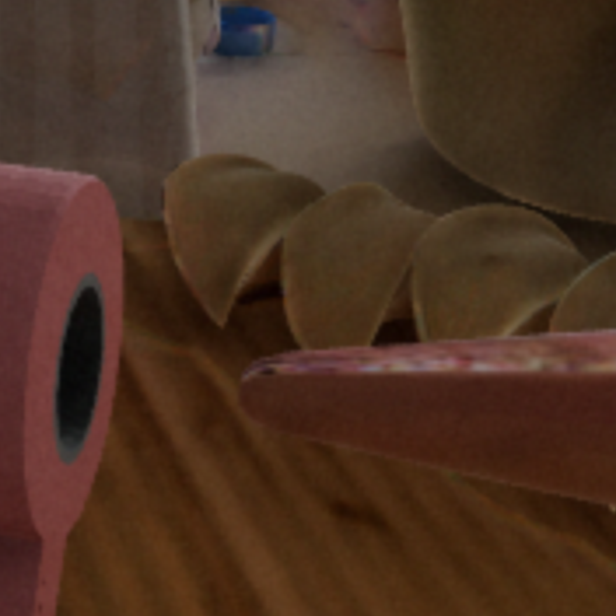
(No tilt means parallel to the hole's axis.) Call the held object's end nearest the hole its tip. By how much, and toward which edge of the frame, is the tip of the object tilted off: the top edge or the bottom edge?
5° toward the bottom edge

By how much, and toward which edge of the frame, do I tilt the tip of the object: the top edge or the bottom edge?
5° toward the top edge

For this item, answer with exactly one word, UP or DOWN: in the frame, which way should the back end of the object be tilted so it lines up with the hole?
DOWN
